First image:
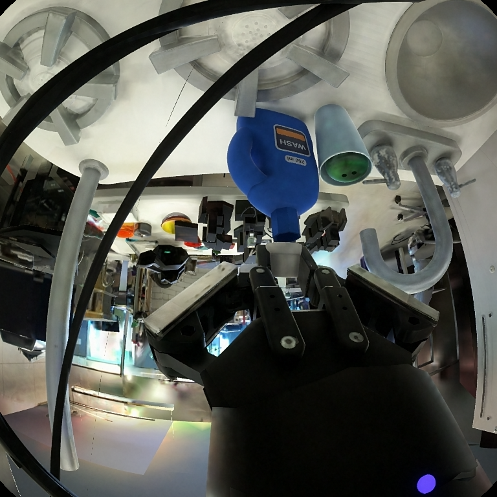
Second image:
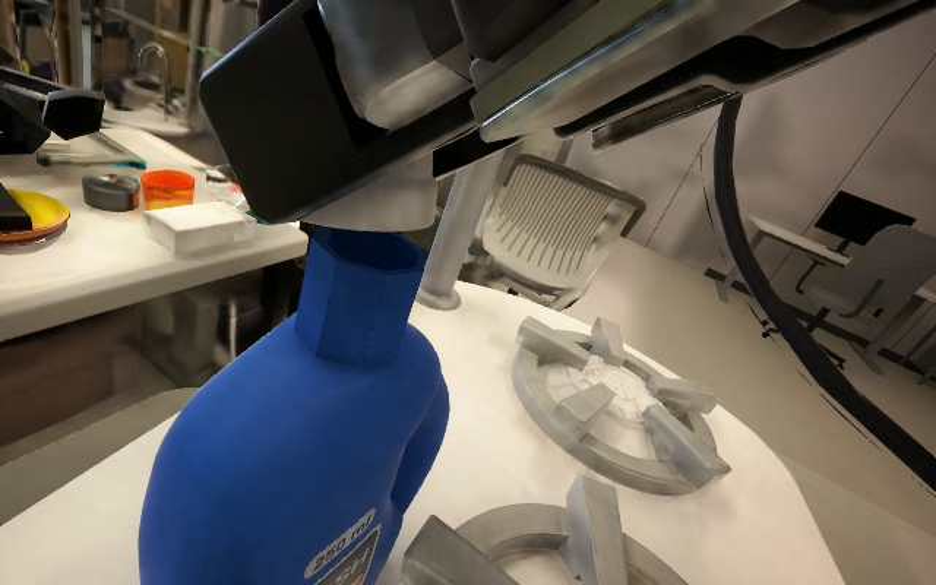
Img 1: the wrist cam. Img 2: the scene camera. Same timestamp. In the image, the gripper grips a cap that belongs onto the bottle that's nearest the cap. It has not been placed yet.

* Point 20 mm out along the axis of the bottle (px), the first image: (289, 265)
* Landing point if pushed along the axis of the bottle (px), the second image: (357, 233)
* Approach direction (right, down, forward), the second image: [-0.33, 0.84, 0.43]
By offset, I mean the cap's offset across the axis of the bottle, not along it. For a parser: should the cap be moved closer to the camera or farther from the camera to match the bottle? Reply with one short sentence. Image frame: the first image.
It should be moved closer to the camera.
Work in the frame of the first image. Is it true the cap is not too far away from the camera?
No
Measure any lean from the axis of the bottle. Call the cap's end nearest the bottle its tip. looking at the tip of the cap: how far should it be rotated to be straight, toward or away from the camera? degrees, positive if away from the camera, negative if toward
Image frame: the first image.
+13°
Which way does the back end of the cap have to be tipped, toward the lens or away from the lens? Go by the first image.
Toward the lens
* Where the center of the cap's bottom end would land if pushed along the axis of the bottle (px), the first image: (283, 240)
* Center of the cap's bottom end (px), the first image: (283, 244)
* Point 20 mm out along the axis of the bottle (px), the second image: (404, 130)
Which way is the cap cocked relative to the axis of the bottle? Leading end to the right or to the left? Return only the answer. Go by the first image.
Right
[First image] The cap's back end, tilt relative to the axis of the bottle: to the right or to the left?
Left
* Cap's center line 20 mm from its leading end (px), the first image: (282, 273)
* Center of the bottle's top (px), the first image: (286, 237)
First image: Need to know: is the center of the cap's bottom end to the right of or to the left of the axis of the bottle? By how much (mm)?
Left, 2.6 mm
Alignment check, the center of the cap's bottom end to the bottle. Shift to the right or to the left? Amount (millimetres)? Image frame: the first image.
Right, 2.6 mm
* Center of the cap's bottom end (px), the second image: (361, 215)
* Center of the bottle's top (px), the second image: (373, 246)
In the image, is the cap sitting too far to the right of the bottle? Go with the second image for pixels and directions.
No
